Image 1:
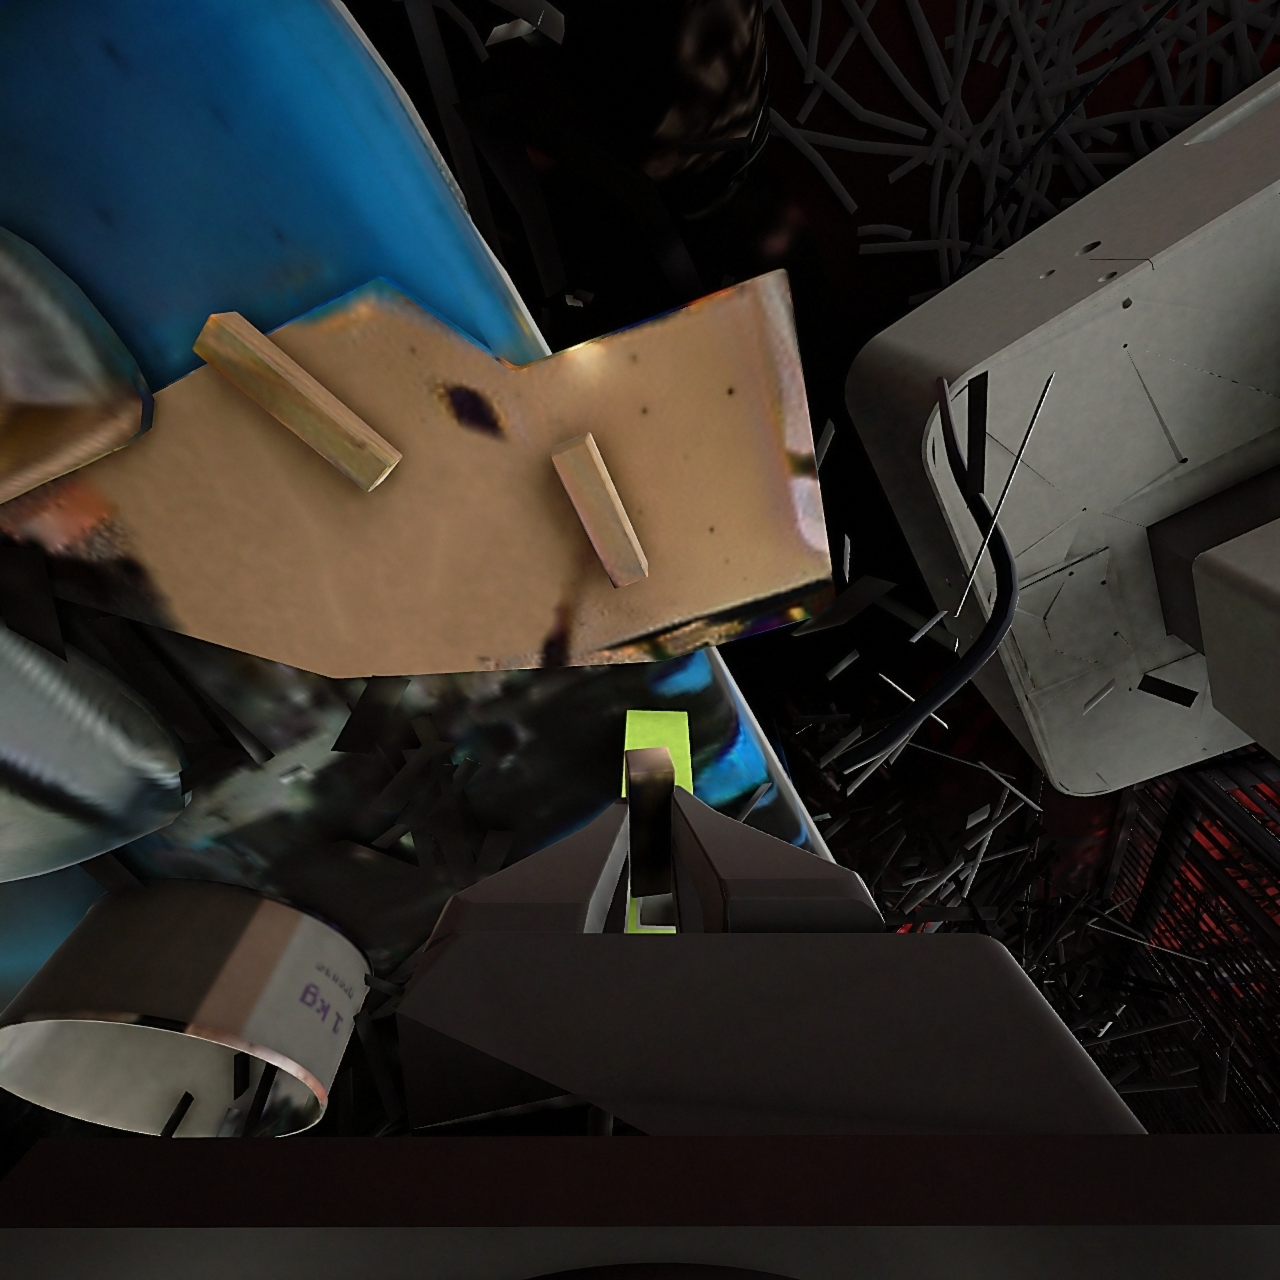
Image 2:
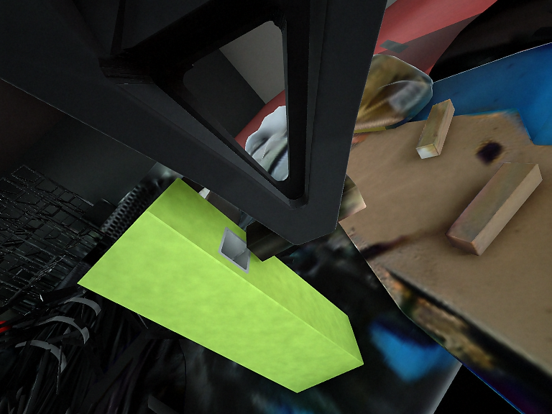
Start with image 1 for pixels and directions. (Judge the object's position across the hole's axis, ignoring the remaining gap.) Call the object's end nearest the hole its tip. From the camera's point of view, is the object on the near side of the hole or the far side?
The far side.

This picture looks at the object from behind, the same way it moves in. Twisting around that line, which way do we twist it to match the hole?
Clockwise.

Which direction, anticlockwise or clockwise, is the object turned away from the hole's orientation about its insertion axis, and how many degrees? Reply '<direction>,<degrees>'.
anticlockwise,9

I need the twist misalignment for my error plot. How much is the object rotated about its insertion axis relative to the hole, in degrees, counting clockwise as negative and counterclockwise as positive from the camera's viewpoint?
9°

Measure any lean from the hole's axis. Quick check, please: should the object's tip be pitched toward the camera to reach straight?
No

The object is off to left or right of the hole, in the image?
Left

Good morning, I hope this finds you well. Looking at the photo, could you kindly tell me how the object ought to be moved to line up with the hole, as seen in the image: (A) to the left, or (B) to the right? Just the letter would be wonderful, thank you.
B

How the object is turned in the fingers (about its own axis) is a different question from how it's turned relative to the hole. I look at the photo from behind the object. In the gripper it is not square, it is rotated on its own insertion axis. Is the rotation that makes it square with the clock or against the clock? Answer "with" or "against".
with

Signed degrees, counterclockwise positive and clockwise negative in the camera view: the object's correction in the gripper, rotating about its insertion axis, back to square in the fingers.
-8°

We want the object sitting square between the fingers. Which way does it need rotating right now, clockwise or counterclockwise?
It needs rotating clockwise, by 8°.

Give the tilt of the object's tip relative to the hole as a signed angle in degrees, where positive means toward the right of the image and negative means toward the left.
+2°

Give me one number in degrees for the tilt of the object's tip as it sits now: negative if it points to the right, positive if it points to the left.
-2°
